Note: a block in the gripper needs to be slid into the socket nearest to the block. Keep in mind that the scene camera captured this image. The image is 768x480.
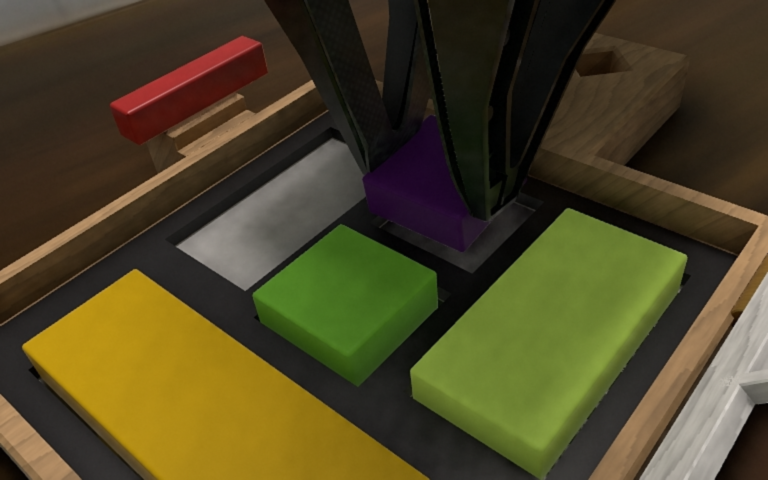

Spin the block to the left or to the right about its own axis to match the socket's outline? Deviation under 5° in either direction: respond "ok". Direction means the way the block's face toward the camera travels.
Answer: ok

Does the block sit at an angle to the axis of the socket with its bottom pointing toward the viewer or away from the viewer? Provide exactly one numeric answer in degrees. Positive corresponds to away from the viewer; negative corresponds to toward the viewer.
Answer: 4

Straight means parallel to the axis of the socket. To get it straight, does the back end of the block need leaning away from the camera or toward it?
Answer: Away from the camera

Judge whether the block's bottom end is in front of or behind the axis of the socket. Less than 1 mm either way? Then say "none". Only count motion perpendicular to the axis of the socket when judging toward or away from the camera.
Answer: behind

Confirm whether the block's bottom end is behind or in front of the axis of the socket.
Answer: behind

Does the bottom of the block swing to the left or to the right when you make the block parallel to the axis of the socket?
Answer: left

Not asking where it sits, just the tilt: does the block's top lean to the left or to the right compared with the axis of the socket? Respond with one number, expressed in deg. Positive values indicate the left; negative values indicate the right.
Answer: 4

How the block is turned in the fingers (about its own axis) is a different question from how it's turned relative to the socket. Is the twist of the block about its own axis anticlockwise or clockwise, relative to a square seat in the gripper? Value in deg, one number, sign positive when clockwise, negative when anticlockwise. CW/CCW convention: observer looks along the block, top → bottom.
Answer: 0

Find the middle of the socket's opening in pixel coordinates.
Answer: (456, 212)

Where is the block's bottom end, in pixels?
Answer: (447, 197)

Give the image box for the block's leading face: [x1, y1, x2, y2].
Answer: [368, 148, 528, 255]

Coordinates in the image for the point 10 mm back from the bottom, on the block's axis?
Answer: (443, 165)

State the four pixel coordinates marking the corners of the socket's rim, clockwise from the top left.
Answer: (368, 222), (443, 161), (545, 201), (472, 274)

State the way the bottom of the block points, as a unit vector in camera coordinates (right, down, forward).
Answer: [0.16, 0.69, 0.71]

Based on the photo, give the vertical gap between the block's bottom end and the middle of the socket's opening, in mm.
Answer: 3.0 mm

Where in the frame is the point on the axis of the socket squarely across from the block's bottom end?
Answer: (456, 202)

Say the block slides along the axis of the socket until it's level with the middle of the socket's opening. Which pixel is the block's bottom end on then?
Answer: (448, 206)

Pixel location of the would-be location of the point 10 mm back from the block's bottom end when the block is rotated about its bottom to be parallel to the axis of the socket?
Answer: (446, 162)

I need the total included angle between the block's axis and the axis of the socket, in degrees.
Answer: 6°
